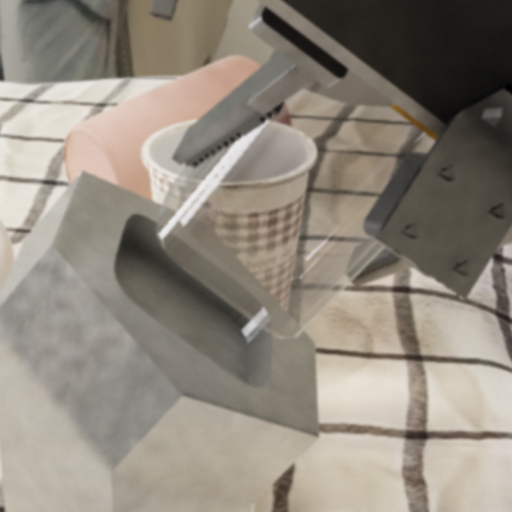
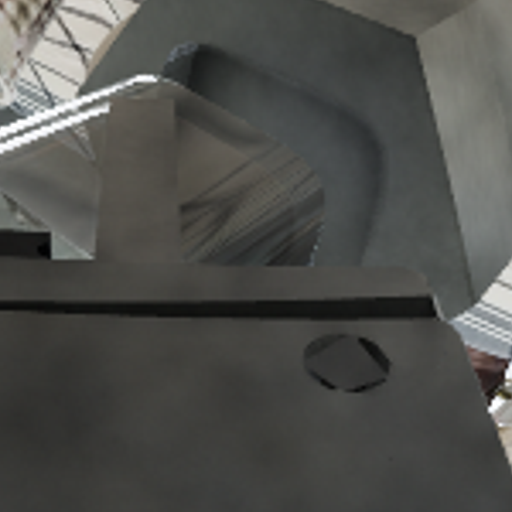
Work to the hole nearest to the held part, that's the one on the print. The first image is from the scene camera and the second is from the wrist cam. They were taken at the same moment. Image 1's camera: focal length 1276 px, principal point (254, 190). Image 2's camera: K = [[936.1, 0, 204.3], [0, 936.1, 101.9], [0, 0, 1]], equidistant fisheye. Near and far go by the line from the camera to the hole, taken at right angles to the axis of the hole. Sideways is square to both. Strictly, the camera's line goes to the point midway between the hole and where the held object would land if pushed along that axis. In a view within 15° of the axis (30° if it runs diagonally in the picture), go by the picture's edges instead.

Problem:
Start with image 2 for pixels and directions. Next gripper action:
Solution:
Twist the held part 3.2° counterclockwise, as seen from its back end. Then slide it straight in.
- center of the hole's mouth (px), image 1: (197, 297)
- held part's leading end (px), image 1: (228, 263)
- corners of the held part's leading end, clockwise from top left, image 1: (170, 183), (296, 280), (292, 353), (148, 244)
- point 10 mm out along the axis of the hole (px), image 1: (216, 276)
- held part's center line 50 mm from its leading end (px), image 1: (326, 152)
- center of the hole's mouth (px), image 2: (252, 190)
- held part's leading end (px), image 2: (211, 214)
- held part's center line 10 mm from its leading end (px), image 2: (183, 231)
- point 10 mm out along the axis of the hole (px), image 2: (228, 206)
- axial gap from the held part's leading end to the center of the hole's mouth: 15.9 mm
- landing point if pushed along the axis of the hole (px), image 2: (250, 188)
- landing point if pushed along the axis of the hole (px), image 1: (197, 296)
